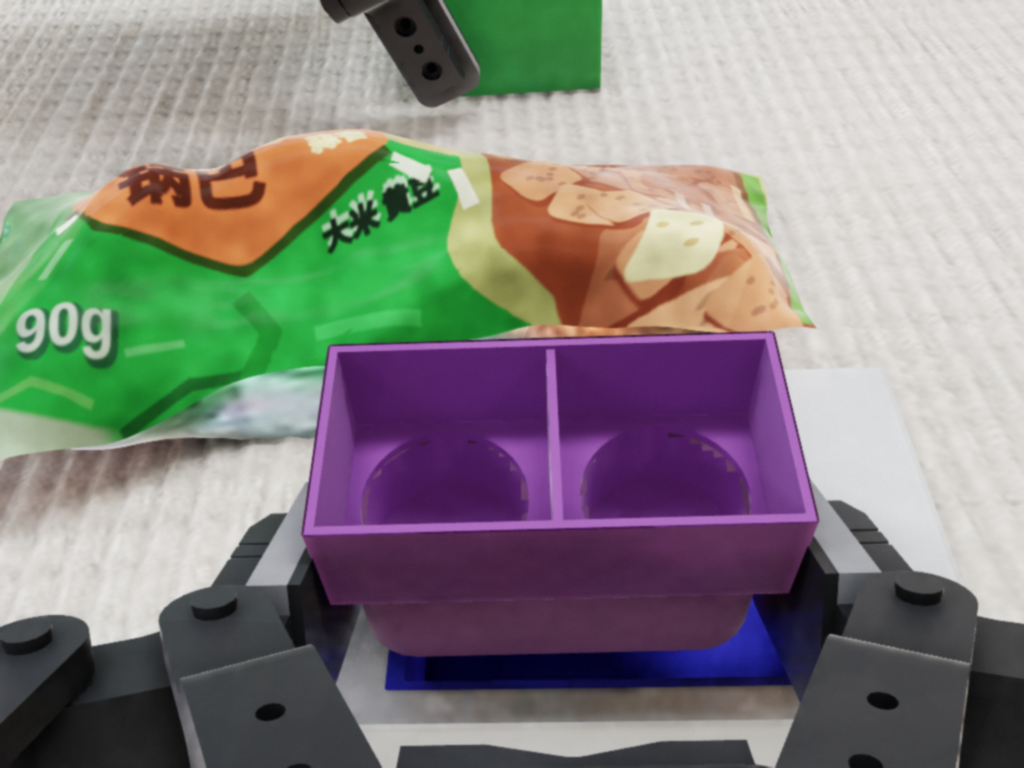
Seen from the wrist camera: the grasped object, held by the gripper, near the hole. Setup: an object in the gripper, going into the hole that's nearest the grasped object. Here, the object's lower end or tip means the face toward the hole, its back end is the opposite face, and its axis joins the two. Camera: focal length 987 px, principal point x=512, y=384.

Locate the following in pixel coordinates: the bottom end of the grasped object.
x=554, y=571

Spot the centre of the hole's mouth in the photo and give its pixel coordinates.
x=607, y=586

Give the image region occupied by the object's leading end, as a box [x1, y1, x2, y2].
[366, 493, 747, 657]

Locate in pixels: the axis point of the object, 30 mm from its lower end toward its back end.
x=554, y=465

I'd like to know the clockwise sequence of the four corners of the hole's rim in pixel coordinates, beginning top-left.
x=419, y=510, x=786, y=503, x=827, y=676, x=403, y=681

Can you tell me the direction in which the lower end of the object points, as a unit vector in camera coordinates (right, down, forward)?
[0.04, 0.63, 0.77]

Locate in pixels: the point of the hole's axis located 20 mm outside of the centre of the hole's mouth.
x=610, y=512

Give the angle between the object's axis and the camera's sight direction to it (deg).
28°

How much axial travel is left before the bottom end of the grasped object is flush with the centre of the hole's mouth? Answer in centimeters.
0.4 cm

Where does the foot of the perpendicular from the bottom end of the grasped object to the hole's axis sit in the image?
x=607, y=572

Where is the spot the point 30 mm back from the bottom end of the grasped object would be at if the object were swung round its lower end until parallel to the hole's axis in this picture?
x=551, y=449

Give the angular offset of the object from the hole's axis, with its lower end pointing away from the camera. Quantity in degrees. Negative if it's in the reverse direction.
6

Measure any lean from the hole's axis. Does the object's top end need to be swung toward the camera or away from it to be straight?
The top end needs to be swung away from the camera.

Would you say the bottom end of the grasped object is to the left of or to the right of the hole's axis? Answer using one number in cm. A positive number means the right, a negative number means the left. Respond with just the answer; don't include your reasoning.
-0.9

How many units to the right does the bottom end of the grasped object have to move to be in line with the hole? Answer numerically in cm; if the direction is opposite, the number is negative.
0.9

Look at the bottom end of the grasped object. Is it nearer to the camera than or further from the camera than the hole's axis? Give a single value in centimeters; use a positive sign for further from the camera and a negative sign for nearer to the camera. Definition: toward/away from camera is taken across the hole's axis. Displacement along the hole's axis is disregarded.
0.0

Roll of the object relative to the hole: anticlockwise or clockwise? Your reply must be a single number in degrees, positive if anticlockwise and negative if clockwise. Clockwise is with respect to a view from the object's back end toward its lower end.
1

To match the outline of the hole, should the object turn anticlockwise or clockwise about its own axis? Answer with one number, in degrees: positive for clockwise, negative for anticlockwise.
1

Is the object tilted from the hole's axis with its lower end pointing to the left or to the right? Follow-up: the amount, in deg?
Left, 1°

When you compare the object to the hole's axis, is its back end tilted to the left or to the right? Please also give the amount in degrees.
Right, 1°

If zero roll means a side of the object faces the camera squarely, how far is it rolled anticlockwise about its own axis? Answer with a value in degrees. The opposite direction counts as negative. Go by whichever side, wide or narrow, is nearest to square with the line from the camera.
2
